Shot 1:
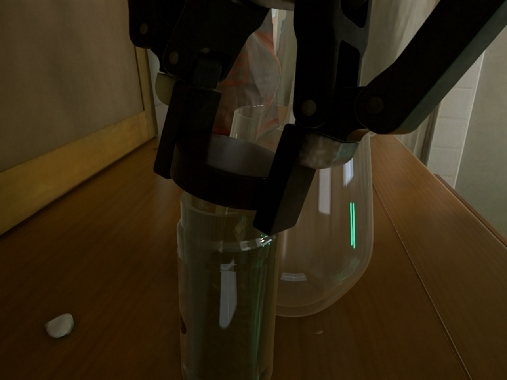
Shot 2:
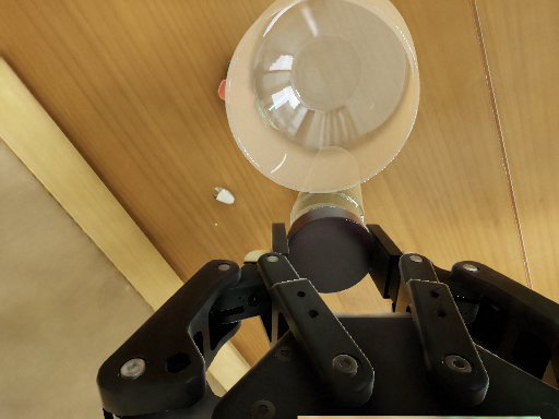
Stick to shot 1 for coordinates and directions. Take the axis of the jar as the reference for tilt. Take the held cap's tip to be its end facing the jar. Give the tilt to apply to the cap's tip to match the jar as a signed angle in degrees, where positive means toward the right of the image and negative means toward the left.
+12°
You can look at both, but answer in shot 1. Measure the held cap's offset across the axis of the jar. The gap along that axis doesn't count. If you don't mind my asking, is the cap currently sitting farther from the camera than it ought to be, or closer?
closer
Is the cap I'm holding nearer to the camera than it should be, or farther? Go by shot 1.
It's nearer than it should be.
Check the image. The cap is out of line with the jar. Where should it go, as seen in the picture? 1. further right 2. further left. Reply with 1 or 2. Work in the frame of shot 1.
1
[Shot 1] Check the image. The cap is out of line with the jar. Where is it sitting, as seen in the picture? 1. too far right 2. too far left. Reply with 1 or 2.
2
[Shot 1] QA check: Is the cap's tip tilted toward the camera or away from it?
The tip is tilted 3° away from the camera.
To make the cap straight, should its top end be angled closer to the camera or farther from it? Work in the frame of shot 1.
It should be angled farther from the camera.
